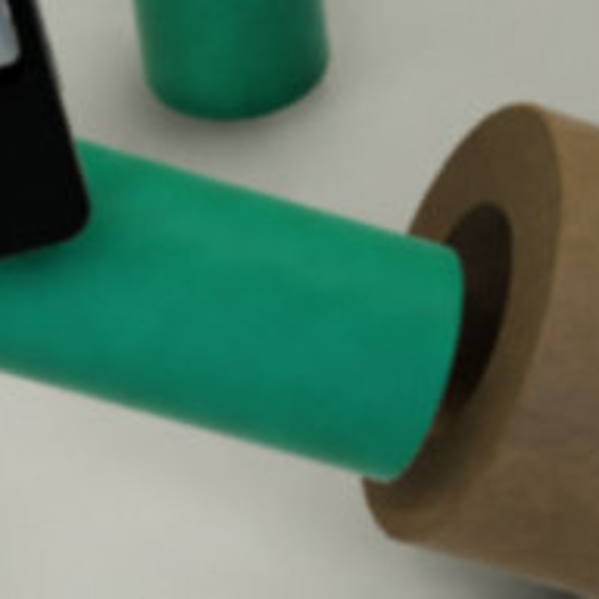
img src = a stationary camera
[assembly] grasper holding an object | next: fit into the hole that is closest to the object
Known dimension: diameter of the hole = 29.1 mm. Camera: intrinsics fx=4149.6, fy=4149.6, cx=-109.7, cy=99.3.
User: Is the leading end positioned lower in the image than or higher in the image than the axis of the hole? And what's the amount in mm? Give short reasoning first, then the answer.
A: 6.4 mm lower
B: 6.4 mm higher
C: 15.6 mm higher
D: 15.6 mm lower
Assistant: Leading end at (419, 365), hole at (456, 319)
Gap along the axis ≈ 6.8 mm
Pushed straight in, it lands at (471, 381)
Its miss has a component of 54.7 px toward the bottom of the picture
Scale that way ≈ 8.51 px/mm
Offset = 54.7 / 8.51 = 6.4 mm
Answer: A

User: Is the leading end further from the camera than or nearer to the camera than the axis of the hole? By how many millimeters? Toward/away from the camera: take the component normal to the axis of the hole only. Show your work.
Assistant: Leading end at (419, 365), hole at (456, 319)
Gap along the axis ≈ 6.8 mm
Pushed straight in, it lands at (471, 381)
Its miss has a component of 32.9 px nearer to the camera
Scale that way ≈ 3.08 px/mm
Offset = 32.9 / 3.08 = 10.7 mm
Answer: Nearer, 10.7 mm

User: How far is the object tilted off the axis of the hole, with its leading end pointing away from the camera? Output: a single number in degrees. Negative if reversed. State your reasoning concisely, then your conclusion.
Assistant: If it were straight, the object would be seen about 70° from end-on
It's seen about 75° from end-on
Its back end leans 75 - 70 = 5° further from the camera, so its leading end points nearer to the camera
Answer: -5
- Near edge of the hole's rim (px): (499, 332)
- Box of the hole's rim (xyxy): [402, 201, 512, 438]
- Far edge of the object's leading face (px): (389, 355)
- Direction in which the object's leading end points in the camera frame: [0.95, 0.28, 0.12]
